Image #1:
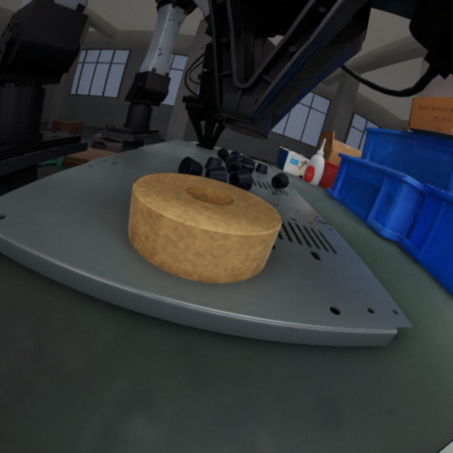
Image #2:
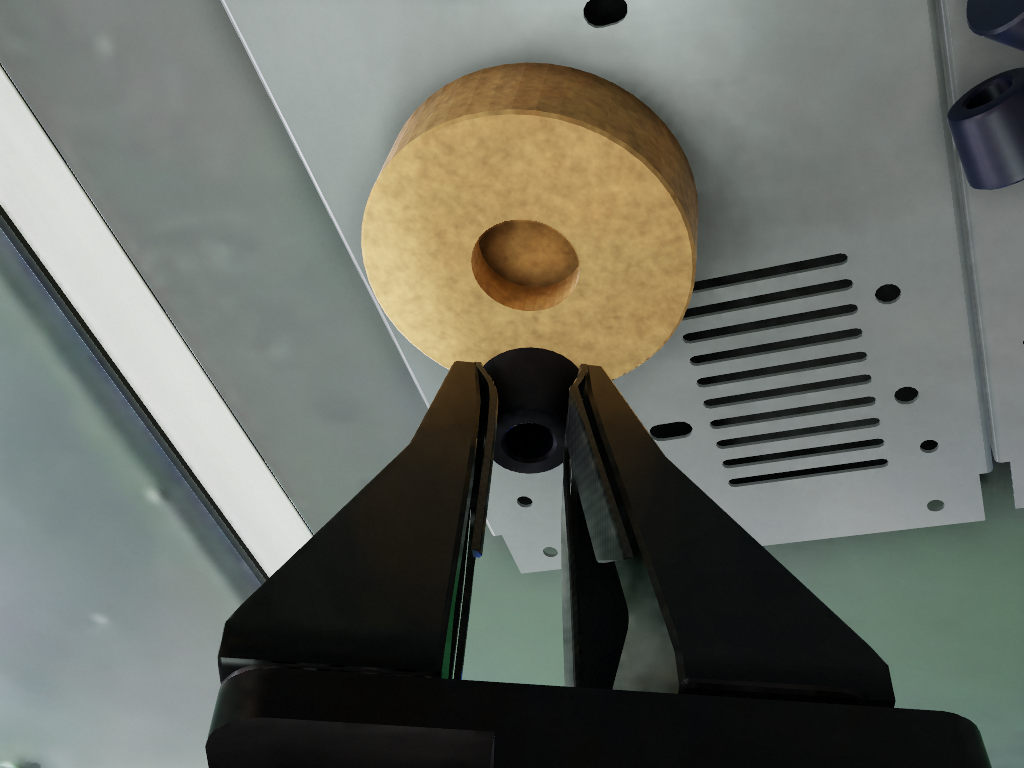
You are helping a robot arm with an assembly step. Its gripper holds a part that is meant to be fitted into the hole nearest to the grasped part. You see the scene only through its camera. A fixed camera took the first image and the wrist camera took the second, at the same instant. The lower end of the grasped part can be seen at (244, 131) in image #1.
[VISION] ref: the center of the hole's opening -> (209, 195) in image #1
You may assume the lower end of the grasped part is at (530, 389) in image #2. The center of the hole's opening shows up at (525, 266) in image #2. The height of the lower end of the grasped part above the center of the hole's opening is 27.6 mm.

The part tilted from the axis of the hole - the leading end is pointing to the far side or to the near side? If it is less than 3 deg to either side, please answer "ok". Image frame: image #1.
Near side

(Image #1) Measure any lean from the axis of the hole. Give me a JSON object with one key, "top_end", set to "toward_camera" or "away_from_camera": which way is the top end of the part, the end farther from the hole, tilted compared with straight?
{"top_end": "away_from_camera"}

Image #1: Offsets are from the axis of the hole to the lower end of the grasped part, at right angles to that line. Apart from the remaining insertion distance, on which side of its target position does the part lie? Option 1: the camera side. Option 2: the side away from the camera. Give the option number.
2

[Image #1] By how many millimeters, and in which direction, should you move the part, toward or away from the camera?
2.9 mm toward the camera

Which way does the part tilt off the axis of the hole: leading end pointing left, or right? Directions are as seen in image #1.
Left
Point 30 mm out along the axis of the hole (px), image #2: (498, 372)
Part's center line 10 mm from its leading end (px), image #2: (529, 431)
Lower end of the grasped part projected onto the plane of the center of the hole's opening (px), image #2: (551, 291)
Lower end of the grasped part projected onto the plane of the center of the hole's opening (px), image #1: (225, 197)

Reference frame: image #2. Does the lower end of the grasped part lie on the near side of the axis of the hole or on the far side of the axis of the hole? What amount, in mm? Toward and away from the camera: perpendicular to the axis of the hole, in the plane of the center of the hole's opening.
Far side, 4.1 mm

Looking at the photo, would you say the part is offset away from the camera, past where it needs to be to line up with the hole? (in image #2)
Yes
